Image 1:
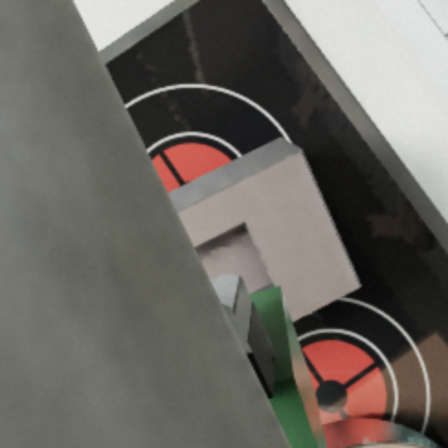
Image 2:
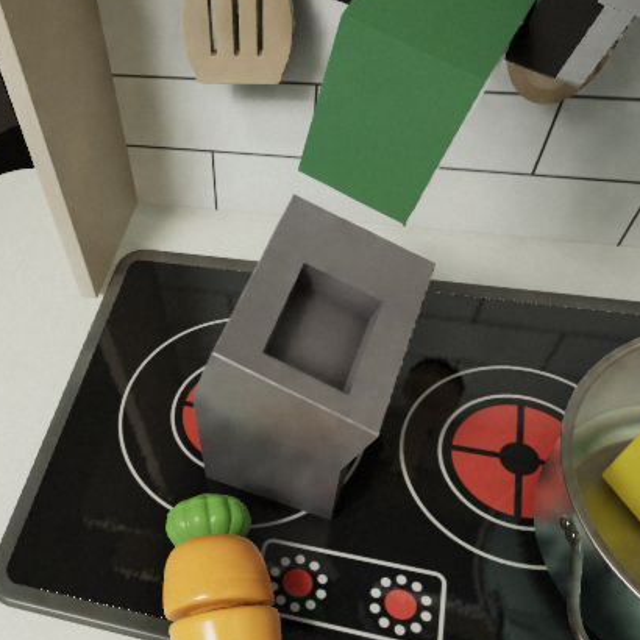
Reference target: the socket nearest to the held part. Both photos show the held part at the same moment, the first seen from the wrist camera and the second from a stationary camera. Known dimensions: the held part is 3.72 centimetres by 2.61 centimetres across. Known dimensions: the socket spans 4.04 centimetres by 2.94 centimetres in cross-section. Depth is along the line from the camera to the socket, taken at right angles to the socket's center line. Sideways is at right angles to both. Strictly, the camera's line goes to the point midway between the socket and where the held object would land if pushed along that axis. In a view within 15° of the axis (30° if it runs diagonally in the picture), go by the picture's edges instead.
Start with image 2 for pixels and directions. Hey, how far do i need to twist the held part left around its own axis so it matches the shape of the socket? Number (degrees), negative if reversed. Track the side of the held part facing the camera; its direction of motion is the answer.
-7

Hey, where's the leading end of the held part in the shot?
[387, 139]

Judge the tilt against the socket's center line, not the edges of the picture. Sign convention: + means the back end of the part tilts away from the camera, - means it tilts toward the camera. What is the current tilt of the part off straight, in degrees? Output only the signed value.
-11

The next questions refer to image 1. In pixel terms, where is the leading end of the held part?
[217, 362]

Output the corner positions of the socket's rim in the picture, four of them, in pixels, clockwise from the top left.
[135, 276], [245, 221], [279, 293], [174, 347]

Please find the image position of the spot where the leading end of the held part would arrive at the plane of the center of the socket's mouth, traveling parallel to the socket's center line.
[185, 256]

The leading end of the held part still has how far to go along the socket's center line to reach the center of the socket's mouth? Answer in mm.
68.4 mm

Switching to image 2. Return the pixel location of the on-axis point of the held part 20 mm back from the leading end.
[420, 64]

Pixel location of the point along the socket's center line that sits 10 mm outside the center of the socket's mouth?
[338, 307]

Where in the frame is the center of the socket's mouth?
[325, 325]

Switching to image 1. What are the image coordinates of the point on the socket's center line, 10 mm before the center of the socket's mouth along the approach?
[214, 297]

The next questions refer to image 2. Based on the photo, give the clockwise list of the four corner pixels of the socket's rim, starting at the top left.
[304, 262], [383, 301], [349, 395], [262, 352]

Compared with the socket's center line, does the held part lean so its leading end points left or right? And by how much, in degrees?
5° right

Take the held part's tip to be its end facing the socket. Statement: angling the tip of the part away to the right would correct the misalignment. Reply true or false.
false

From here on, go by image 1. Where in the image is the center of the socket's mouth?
[209, 285]

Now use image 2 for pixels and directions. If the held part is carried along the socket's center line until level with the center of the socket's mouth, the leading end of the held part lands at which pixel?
[285, 314]

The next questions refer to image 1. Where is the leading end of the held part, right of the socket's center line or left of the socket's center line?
left

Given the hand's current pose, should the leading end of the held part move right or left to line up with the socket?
right
